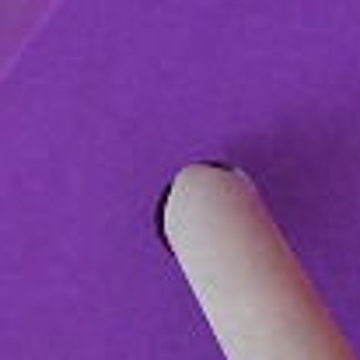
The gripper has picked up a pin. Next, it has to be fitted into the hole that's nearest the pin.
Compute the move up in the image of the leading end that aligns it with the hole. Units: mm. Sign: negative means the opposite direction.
-4.9
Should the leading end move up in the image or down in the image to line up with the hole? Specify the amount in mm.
down, 4.9 mm
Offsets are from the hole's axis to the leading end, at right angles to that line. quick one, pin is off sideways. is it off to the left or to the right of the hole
to the left
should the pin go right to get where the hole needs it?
yes
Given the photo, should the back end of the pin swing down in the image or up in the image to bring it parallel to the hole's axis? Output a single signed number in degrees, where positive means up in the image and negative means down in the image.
+6
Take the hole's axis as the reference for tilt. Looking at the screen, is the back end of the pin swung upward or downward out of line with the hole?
downward
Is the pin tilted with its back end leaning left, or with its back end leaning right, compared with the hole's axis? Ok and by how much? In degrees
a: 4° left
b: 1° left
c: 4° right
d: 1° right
a
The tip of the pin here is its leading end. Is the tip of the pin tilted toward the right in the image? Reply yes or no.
yes
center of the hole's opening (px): [207, 213]
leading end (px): [194, 183]
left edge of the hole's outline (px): [154, 219]
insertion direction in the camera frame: [-0.30, -0.39, 0.87]
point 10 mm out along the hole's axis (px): [244, 255]
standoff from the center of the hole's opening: 5.1 mm
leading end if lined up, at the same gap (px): [225, 234]
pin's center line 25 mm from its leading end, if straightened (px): [299, 298]
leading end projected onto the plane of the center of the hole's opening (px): [176, 163]
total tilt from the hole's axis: 7°
